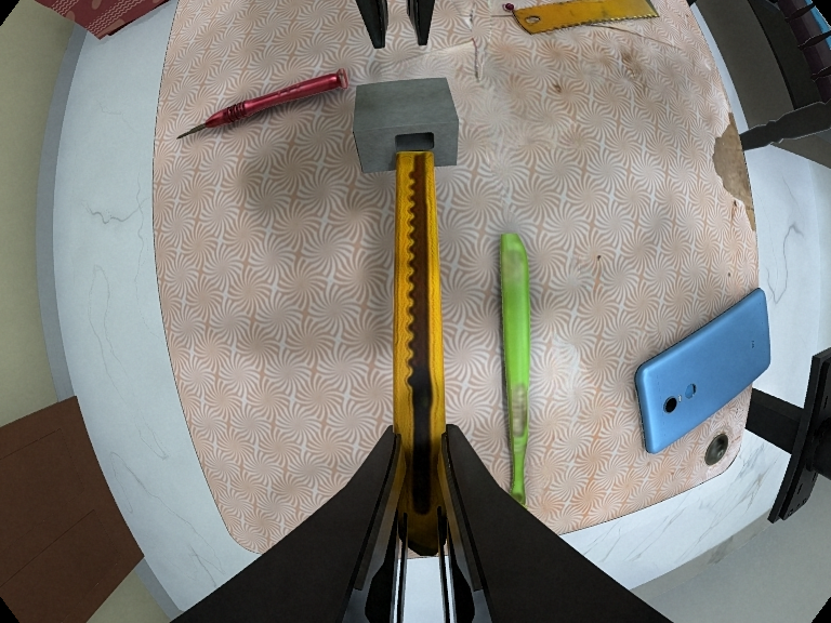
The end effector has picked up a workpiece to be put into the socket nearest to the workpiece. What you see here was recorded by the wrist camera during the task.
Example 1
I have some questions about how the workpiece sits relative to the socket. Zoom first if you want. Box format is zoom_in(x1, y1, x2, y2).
zoom_in(320, 130, 480, 290)
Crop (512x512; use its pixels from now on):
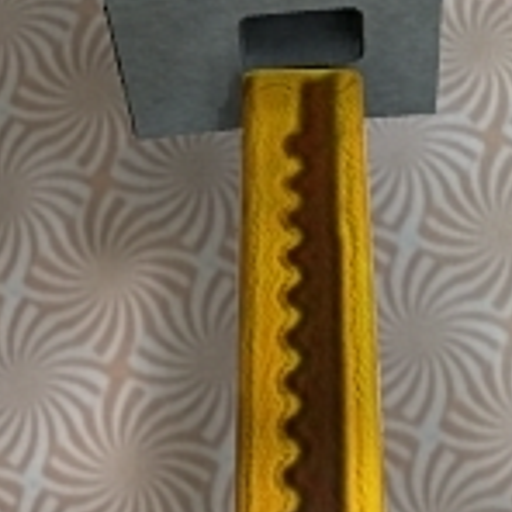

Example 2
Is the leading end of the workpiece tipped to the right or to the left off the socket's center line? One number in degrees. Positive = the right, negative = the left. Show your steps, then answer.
Leading end at [301, 87]
50 mm back along its center line: [308, 462]
If it were straight, that would be at [340, 447]
The difference has a component of 34.3 px to the left
At about 10.6 px/mm, that's 34.3 / 10.6 = 3.2 mm
Its tail end leans asin(3.2 / 50) = 4° that way, so its leading end points to the right
Answer: 4

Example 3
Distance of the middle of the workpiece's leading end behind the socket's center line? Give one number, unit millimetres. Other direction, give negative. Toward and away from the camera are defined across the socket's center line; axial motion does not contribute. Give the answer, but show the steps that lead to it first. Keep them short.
Leading end at [301, 87], socket at [301, 39]
Gap along the axis ≈ 2.7 mm
Pushed straight in, it lands at [300, 73]
Its miss has a component of 33.5 px away from the viewer
Scale that way ≈ 6.26 px/mm
Offset = 33.5 / 6.26 = 5.4 mm
Answer: 5.4

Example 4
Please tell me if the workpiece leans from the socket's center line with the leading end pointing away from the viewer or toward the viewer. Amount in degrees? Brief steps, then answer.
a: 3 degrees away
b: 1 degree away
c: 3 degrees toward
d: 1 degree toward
If it were straight, the workpiece would be seen about 42° from end-on
It's seen about 45° from end-on
Its tail end leans 45 - 42 = 3° away from the viewer, so its leading end points toward the viewer
Answer: c

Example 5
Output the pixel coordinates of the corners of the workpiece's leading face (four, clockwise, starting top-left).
[241, 65], [361, 63], [359, 109], [244, 110]

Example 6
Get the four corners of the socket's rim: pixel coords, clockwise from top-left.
[235, 17], [364, 6], [364, 61], [242, 71]

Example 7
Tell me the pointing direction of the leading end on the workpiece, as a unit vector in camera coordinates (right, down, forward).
[-0.01, -0.94, 0.34]
